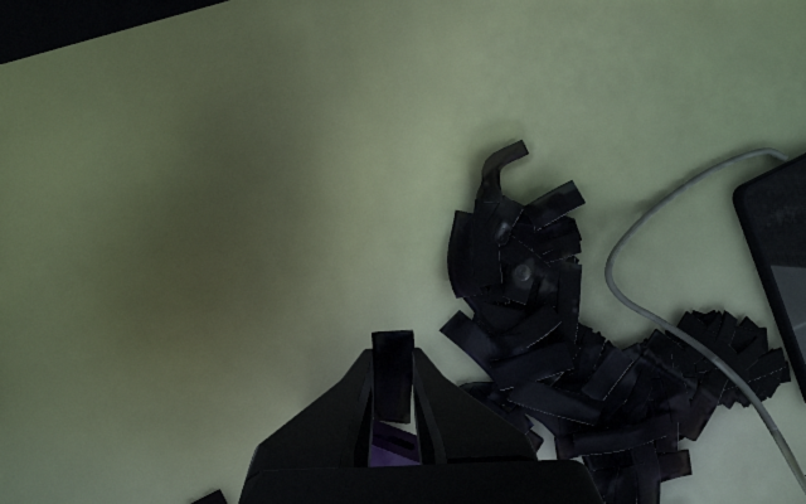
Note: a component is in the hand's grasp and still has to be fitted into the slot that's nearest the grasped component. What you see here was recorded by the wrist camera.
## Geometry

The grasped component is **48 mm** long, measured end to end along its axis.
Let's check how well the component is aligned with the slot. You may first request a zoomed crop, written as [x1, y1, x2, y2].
[300, 294, 510, 504]
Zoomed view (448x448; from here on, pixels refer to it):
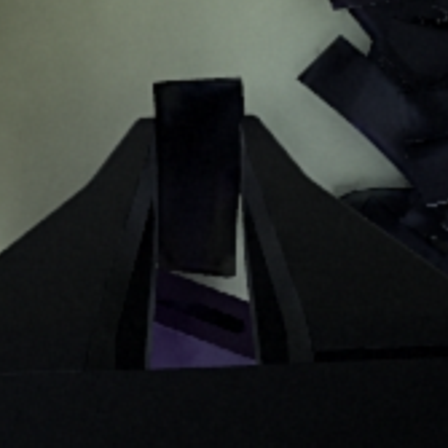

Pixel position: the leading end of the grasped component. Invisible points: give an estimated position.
(196,273)

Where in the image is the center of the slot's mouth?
(201,311)

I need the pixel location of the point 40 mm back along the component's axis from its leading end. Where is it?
(203,115)

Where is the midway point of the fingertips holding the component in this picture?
(197,145)

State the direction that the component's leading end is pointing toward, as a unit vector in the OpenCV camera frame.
[-0.04, 0.88, 0.48]

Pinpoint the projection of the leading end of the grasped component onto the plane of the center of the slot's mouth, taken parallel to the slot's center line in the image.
(192,284)

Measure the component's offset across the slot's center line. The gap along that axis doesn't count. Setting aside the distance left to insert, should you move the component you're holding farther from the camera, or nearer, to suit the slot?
Nearer

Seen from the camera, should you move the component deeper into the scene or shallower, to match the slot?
Shallower

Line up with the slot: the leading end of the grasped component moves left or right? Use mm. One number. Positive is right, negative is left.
4

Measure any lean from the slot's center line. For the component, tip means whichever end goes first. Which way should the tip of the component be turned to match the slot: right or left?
Left

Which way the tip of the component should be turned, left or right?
It should be turned to the left.

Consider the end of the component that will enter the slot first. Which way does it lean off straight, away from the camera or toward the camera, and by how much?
Away from the camera, 9°

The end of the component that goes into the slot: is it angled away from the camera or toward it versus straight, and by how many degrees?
Away from the camera, 9°

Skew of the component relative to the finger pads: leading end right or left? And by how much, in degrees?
Left, 3°

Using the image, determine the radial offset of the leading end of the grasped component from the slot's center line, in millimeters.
7 mm
